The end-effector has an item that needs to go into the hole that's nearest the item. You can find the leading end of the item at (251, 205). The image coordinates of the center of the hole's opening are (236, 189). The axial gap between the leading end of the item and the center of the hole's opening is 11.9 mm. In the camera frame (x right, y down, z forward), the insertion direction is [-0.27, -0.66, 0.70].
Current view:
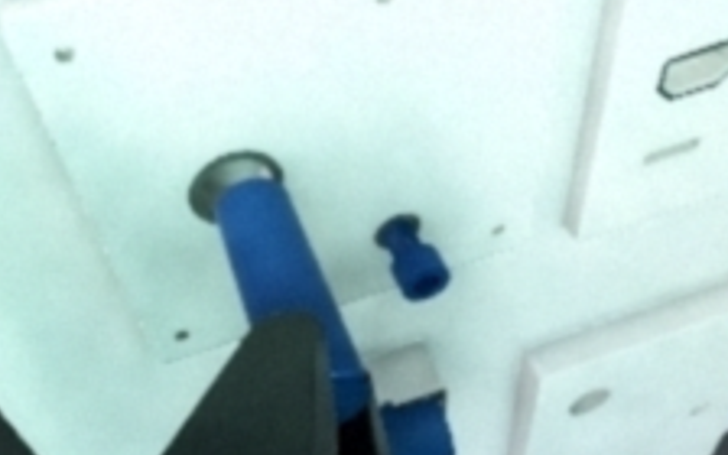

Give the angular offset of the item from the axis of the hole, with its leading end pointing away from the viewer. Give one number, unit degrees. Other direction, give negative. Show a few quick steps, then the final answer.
Leading end at (251, 205)
20 mm back along its center line: (277, 274)
If it were straight, that would be at (279, 275)
The difference has a component of 1.1 px toward the viewer
At about 3.32 px/mm, that's 1.1 / 3.32 = 0.3 mm
Its tail end leans asin(0.3 / 20) = 1° that way, so its leading end points away from the viewer
=> +1

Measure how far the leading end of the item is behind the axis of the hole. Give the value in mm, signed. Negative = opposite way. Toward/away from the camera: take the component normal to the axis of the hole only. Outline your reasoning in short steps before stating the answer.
Leading end at (251, 205), hole at (236, 189)
Gap along the axis ≈ 11.9 mm
Pushed straight in, it lands at (237, 169)
Its miss has a component of 18.8 px toward the viewer
Scale that way ≈ 3.27 px/mm
Offset = 18.8 / 3.27 = 5.7 mm
=> -5.7

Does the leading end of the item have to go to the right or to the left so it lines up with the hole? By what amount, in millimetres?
left, 1.9 mm

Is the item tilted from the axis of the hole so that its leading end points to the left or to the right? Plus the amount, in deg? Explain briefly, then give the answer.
Leading end at (251, 205)
20 mm back along its center line: (277, 274)
If it were straight, that would be at (279, 275)
The difference has a component of 1.2 px to the left
At about 5.27 px/mm, that's 1.2 / 5.27 = 0.2 mm
Its tail end leans asin(0.2 / 20) = 1° that way, so its leading end points to the right
=> right, 1°
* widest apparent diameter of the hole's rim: 76 px
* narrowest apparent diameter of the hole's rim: 55 px
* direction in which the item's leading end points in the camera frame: [-0.25, -0.65, 0.72]
